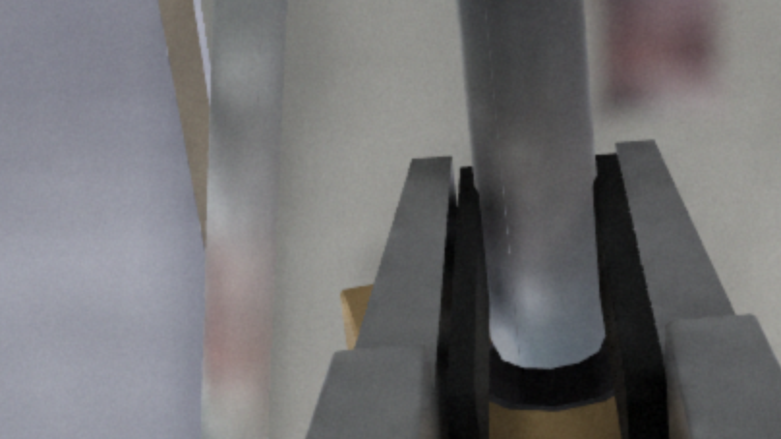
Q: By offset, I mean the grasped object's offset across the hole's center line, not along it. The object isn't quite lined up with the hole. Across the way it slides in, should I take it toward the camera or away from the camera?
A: toward
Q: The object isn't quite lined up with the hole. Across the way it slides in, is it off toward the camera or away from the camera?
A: away
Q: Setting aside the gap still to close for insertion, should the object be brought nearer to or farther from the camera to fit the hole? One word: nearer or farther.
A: nearer
